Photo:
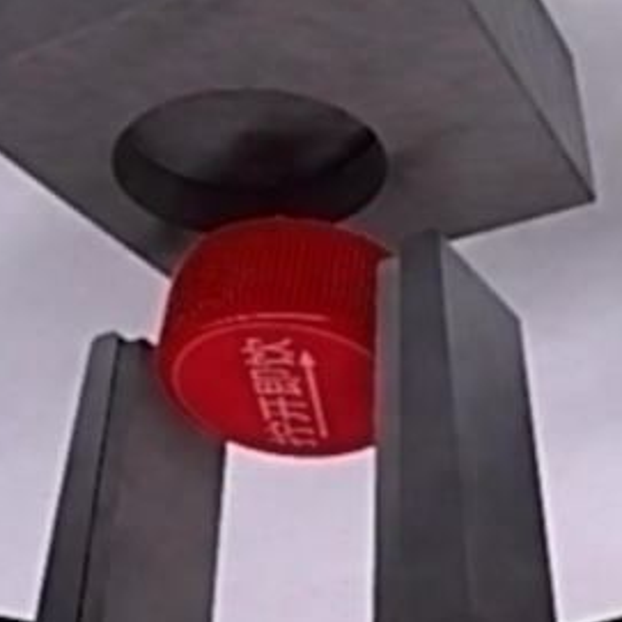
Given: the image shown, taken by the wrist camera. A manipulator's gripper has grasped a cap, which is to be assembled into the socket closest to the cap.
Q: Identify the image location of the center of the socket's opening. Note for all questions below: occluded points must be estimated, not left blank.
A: (249, 171)

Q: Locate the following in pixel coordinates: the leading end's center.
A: (300, 305)

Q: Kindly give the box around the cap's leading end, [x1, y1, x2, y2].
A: [172, 215, 430, 380]

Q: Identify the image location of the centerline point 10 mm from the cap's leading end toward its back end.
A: (289, 375)

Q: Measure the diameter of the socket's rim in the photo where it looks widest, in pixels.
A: 277

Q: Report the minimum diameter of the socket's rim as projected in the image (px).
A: 150

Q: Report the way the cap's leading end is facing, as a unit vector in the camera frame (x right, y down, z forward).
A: [0.08, -0.64, 0.76]

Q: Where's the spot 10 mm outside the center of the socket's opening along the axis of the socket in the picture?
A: (247, 247)

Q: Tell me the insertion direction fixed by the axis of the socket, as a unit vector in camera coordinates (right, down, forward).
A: [-0.03, -0.80, 0.60]

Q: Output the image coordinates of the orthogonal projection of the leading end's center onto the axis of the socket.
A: (247, 272)

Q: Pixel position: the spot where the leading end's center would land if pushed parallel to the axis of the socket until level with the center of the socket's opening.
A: (300, 207)

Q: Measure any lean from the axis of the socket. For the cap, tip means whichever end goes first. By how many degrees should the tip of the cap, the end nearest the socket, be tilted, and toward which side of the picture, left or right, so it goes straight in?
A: 8° to the left

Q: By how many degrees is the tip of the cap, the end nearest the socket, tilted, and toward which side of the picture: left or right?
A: 8° to the right

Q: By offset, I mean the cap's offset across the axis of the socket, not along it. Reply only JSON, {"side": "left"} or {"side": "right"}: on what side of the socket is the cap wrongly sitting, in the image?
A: {"side": "right"}

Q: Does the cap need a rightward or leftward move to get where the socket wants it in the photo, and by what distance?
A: Leftward, 5.9 mm

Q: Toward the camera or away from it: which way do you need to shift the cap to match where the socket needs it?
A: Toward

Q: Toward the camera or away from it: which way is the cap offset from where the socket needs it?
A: Away

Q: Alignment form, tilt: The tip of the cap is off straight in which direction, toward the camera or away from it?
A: The tip is off straight by 13° away from the camera.

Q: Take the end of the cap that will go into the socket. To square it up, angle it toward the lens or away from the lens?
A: Toward the lens

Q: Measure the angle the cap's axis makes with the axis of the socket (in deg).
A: 15
